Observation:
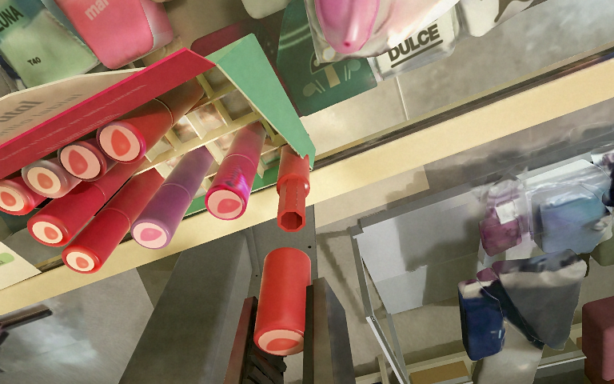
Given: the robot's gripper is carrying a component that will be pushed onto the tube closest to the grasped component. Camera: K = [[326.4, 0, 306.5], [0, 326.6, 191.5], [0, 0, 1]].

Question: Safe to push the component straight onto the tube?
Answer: Not yet. Swing the component's rear end 6° nearer to the camera, pivoting on its leading end. Then guide it straight on.
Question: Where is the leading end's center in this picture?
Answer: (287, 262)
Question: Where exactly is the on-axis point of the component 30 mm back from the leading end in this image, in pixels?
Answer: (282, 342)
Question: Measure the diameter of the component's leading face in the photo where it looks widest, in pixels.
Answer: 46 px
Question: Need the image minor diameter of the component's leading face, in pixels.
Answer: 31 px
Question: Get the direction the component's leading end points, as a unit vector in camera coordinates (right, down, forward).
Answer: [0.01, -0.60, 0.80]
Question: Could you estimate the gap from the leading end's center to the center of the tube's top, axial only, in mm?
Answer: 25.0 mm
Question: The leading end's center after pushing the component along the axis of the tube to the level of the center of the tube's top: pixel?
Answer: (290, 221)
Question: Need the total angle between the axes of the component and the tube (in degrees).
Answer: 6°
